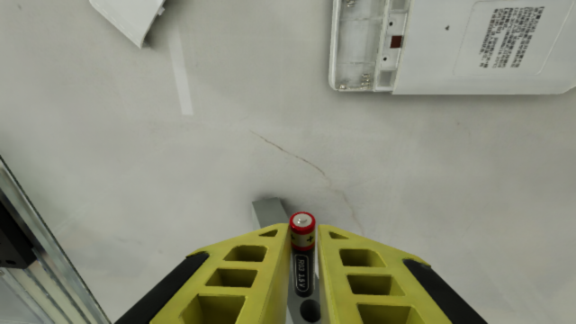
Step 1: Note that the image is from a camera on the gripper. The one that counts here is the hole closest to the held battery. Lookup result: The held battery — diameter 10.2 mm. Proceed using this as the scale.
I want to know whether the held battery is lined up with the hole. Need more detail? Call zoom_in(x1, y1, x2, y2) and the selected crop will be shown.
zoom_in(240, 184, 380, 324)
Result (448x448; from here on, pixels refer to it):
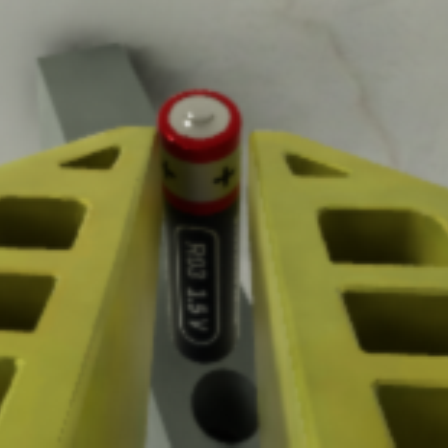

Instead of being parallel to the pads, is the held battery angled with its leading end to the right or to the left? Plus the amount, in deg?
0.0 degrees

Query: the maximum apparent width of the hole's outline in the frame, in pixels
78

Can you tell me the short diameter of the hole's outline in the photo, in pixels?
69

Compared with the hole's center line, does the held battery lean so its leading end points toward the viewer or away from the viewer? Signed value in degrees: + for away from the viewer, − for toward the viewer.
1.2

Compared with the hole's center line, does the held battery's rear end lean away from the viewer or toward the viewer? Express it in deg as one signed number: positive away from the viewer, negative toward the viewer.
-1.2

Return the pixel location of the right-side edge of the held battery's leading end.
[238, 339]

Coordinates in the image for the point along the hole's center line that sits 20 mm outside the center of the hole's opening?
[240, 328]

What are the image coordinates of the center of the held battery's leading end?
[204, 332]

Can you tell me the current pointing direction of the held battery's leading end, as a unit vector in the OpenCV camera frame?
[0.05, 0.87, 0.50]

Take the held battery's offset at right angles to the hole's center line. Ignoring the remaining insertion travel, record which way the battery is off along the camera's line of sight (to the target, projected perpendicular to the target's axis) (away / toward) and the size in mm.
Away, 1.1 mm

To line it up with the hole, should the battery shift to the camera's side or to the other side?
the camera's side

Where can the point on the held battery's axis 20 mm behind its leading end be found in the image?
[202, 244]

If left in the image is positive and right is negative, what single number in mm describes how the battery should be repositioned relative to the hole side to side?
-5.0 mm

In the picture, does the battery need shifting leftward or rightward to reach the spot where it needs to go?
It needs shifting rightward.

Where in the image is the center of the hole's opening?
[227, 405]

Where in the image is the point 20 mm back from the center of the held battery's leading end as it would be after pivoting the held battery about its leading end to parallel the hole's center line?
[215, 244]

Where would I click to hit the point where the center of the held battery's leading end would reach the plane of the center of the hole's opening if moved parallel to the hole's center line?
[197, 390]
